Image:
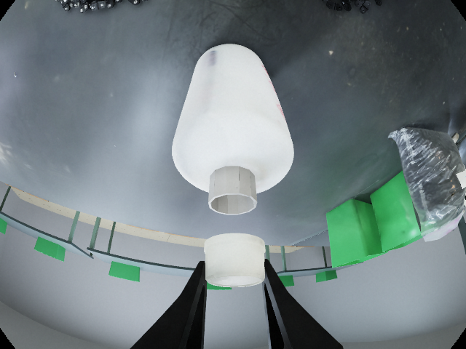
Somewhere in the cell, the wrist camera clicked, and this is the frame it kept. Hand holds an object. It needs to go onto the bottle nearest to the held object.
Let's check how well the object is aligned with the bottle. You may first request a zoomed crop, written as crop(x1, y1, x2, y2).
crop(160, 180, 300, 320)
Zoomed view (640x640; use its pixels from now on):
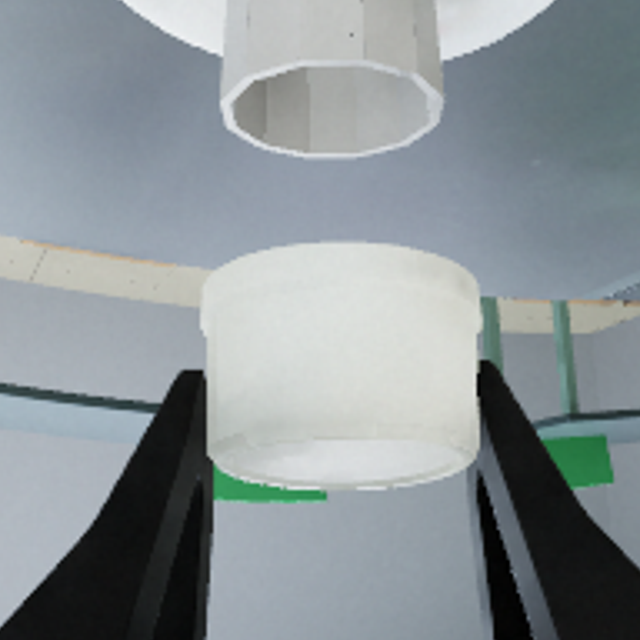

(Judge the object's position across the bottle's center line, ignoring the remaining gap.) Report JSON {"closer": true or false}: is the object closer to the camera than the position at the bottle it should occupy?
{"closer": false}

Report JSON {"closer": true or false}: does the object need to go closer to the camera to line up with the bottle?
{"closer": true}

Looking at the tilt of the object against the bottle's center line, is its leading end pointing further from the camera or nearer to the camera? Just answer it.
further

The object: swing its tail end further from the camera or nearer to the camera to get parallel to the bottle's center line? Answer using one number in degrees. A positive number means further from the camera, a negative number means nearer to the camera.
10

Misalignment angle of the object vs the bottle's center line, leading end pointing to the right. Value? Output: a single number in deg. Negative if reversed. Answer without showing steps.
0

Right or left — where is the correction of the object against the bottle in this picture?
Left

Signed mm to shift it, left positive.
0.8 mm

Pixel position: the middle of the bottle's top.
x=332, y=114

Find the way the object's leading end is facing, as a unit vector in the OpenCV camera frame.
[-0.02, -0.71, 0.71]

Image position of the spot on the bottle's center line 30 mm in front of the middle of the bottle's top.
x=335, y=318

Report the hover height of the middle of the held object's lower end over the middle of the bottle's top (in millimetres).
23.8

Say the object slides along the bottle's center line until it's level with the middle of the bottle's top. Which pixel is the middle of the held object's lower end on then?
x=338, y=149
